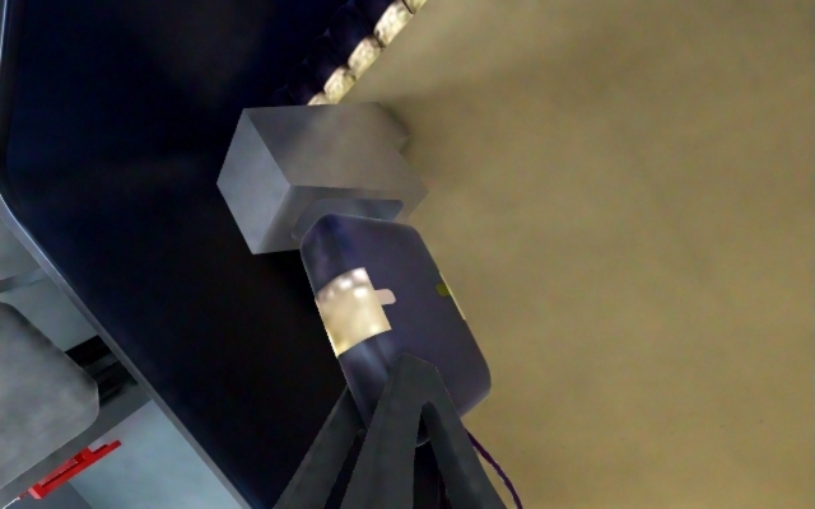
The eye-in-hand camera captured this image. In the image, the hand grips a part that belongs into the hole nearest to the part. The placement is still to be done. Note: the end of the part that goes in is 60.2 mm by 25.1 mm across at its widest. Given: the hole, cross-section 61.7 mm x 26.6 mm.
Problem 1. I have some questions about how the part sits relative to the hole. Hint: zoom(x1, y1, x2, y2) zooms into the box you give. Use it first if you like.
zoom(230, 150, 490, 410)
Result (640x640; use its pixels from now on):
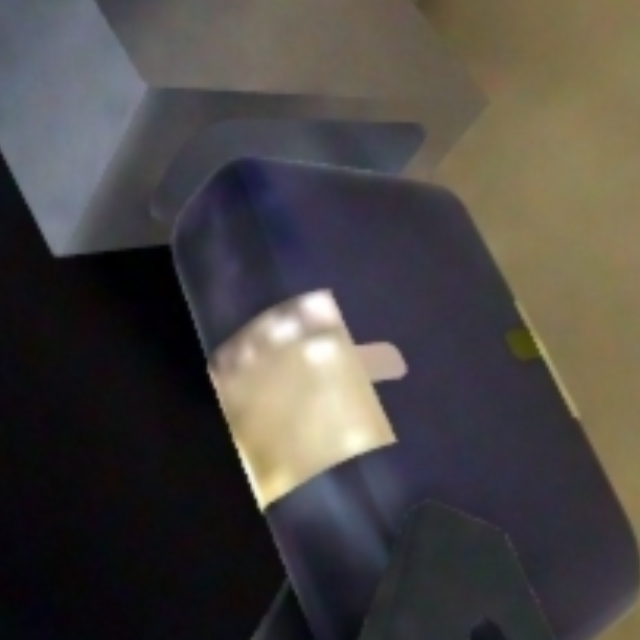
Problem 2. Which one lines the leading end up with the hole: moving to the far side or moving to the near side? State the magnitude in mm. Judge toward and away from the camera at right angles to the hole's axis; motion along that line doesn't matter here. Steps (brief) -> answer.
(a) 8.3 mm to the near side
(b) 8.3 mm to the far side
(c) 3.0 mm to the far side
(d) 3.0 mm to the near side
Leading end at (317, 188), hole at (302, 169)
Gap along the axis ≈ 9.5 mm
Pushed straight in, it lands at (291, 149)
Its miss has a component of 22.2 px to the near side
Scale that way ≈ 2.66 px/mm
Offset = 22.2 / 2.66 = 8.3 mm
Final answer: b
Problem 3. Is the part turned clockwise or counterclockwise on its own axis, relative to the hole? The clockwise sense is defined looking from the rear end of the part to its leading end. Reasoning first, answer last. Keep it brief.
Across its leading end, its midline runs from (290, 214) to (345, 160)
Matched to the hole, that would run from (293, 215) to (342, 160)
So it's rolled about 5° clockwise
Final answer: clockwise
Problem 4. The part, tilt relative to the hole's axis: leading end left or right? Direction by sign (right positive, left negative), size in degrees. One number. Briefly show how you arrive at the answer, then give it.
Leading end at (317, 188)
50 mm back along its center line: (430, 441)
If it were straight, that would be at (469, 419)
The difference has a component of 44.5 px left
At about 6.24 px/mm, that's 44.5 / 6.24 = 7.1 mm
Its rear end leans asin(7.1 / 50) = 8° that way, so its leading end points right
Final answer: +8
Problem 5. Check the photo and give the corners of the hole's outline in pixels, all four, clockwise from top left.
(197, 117), (440, 122), (374, 204), (134, 225)
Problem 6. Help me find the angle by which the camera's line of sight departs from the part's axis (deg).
62
